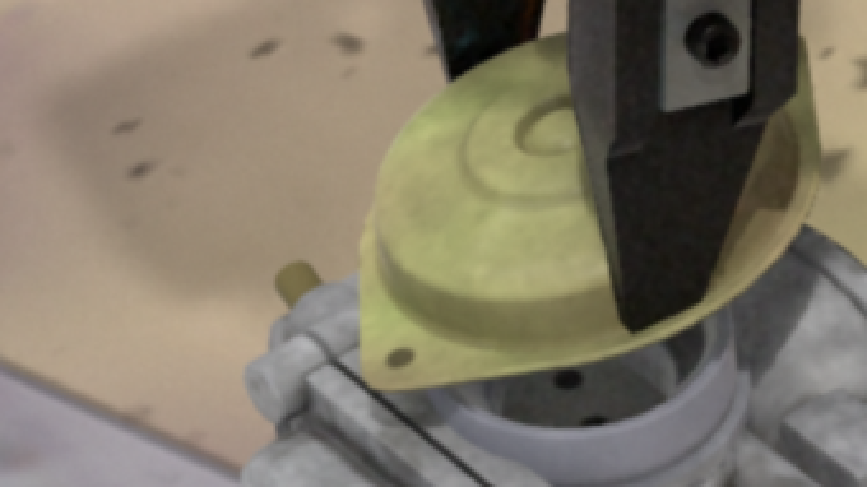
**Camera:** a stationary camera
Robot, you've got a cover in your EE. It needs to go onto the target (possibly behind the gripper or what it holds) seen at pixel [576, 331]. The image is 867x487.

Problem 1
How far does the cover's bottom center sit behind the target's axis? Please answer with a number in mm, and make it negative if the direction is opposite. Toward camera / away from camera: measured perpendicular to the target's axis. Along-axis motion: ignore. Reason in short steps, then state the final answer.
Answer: Bottom at (588, 207), target at (576, 331)
Gap along the axis ≈ 9.5 mm
Pushed straight on, it lands at (595, 274)
Its miss has a component of 55.0 px away from the viewer
Scale that way ≈ 5.9 px/mm
Offset = 55.0 / 5.9 = 9.3 mm
Answer: 9.3
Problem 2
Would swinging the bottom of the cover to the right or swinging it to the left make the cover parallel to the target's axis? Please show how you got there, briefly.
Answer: Bottom at (588, 207)
10 mm back along its center line: (564, 138)
If it were straight, that would be at (582, 136)
The difference has a component of 18.1 px to the left
At about 9.25 px/mm, that's 18.1 / 9.25 = 2.0 mm
Its rear end leans asin(2.0 / 10) = 12° that way, so its bottom points to the right
Answer: left
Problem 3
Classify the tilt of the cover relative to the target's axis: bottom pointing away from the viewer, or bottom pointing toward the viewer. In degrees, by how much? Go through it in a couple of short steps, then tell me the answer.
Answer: If it were straight, the cover would be seen about 51° from end-on
It's seen about 53° from end-on
Its rear end leans 53 - 51 = 2° away from the viewer, so its bottom points toward the viewer
Answer: toward, 2°
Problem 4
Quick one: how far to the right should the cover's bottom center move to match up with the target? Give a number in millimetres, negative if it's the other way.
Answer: -2.7
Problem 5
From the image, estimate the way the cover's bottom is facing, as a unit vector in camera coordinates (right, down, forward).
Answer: [0.29, 0.74, 0.61]
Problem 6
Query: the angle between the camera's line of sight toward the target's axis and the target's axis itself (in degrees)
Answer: 49°
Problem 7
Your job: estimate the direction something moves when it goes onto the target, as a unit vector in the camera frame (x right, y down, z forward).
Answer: [0.09, 0.76, 0.64]
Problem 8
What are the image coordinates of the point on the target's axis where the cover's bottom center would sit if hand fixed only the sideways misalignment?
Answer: (569, 264)
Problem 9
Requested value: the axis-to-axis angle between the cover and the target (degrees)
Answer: 11°
